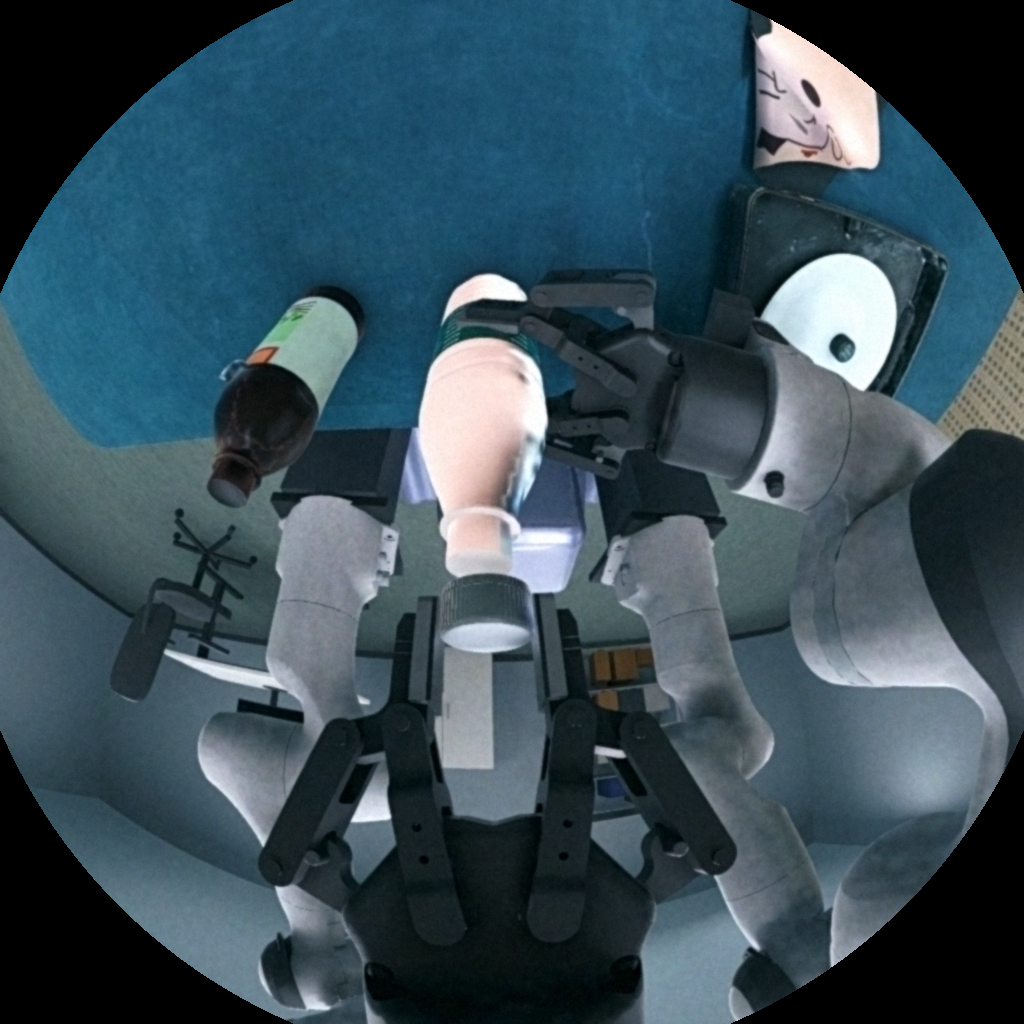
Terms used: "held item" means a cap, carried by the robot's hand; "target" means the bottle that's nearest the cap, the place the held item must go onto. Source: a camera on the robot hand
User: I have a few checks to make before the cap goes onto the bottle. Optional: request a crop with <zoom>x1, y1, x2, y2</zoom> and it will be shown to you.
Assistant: <zoom>410, 520, 550, 660</zoom>
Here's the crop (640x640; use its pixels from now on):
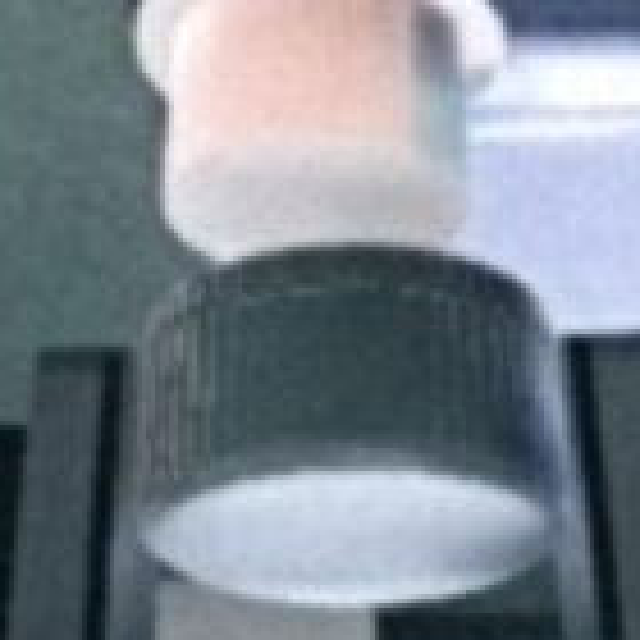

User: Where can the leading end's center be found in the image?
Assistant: (350, 340)

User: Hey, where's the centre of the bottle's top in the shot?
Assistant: (316, 213)

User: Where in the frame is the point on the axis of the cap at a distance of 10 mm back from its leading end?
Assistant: (352, 457)

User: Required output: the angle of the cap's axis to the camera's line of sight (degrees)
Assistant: 64°

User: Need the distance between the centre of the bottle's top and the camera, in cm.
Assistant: 14.4 cm

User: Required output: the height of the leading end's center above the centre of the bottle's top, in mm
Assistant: 11.6 mm

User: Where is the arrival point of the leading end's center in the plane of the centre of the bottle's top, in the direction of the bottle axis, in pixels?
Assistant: (350, 210)

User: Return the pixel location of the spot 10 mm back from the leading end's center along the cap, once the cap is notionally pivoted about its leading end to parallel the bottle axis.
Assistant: (350, 459)

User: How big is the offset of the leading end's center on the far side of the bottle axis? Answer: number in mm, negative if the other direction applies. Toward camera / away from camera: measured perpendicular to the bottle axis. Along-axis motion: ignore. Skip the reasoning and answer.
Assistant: -0.7

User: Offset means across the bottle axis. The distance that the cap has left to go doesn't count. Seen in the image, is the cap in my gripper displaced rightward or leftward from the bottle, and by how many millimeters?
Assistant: Rightward, 2.8 mm

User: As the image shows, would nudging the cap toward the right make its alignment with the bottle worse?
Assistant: Yes

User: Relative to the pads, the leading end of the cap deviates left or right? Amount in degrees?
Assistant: 0°

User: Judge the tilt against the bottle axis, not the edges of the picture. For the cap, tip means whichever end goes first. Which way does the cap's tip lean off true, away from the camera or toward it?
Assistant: Away
